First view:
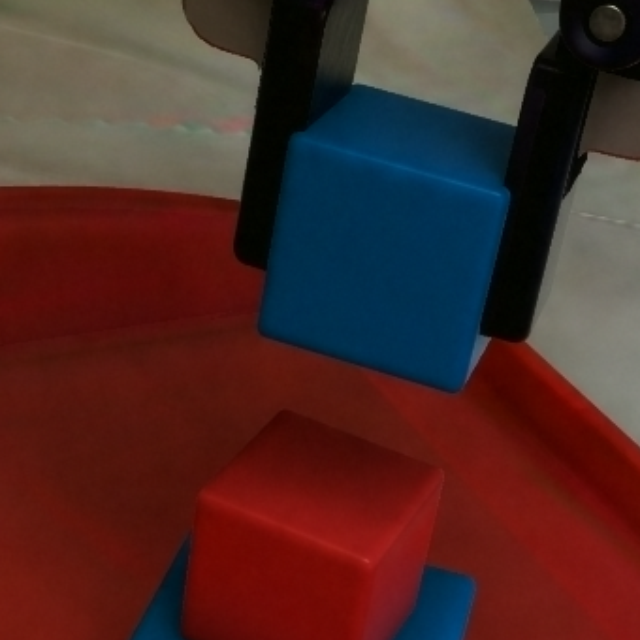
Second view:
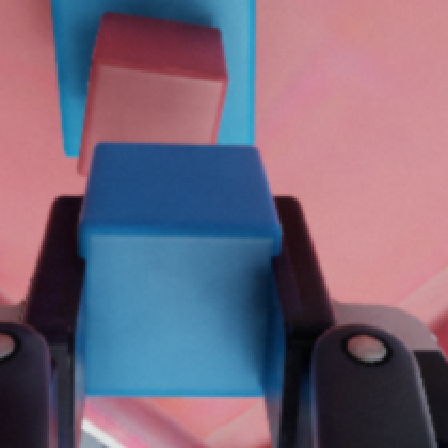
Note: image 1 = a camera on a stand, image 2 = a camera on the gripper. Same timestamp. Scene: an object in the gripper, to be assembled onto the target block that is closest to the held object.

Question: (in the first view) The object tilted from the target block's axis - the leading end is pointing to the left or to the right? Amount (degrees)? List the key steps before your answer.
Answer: Leading end at (383, 329)
20 mm back along its center line: (411, 196)
If it were straight, that would be at (407, 201)
The difference has a component of 3.4 px to the right
At about 7.45 px/mm, that's 3.4 / 7.45 = 0.5 mm
Its rear end leans asin(0.5 / 20) = 1° that way, so its leading end points to the left
Answer: Left, 1°

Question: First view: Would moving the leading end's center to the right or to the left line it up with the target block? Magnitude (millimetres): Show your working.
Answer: Leading end at (383, 329), target block at (325, 478)
Gap along the axis ≈ 28.9 mm
Pushed straight on, it lands at (352, 493)
Its miss has a component of 29.4 px to the right
Scale that way ≈ 6.65 px/mm
Offset = 29.4 / 6.65 = 4.4 mm
Answer: Left, 4.4 mm

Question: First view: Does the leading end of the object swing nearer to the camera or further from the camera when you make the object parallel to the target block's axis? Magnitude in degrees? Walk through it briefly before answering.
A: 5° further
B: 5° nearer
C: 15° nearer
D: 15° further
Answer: If it were straight, the object would be seen about 60° from end-on
It's seen about 65° from end-on
Its rear end leans 65 - 60 = 5° further from the camera, so its leading end points nearer to the camera
Answer: A

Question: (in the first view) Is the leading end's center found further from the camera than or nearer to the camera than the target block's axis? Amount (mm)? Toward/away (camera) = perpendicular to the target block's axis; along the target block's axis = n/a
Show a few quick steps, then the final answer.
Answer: The first view: leading end at (383, 329), target block at (325, 478)
The second view: leading end at (174, 215), target block at (151, 129)
Let g be the gap along the axis, d the offset away from the first view's camera, and s the offset to the right in the first view
s ≈ 4.4 mm
In the first view it looks 22.1 mm out along the axis: 0.81 g + 0.58 d - 0.01 s = 22.1
In the second view it looks 15.2 mm out along the axis: 0.48 g - 0.85 d - 0.19 s = 15.2
Solving: g = 29.1 mm, d = -2.4 mm
Answer: Nearer, 2.4 mm

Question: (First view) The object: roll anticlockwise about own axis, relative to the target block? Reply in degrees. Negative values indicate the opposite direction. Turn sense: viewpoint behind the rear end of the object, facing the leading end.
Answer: 7

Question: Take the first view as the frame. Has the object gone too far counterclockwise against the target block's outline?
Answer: Yes

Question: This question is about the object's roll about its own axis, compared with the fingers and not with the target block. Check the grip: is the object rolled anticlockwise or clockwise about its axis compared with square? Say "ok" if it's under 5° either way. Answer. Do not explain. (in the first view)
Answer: ok
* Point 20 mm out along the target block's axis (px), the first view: (344, 367)
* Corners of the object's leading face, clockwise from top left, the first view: (317, 266), (504, 320), (458, 400), (251, 338)
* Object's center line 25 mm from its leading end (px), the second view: (176, 299)
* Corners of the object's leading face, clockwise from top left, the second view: (94, 138), (260, 142), (249, 287), (92, 284)
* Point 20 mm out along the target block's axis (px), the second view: (149, 180)
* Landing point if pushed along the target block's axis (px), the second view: (173, 135)

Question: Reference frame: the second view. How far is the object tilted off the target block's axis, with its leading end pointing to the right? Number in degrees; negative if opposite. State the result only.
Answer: 0

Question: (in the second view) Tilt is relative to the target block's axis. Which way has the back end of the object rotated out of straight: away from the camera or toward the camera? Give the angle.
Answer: Toward the camera, 5°
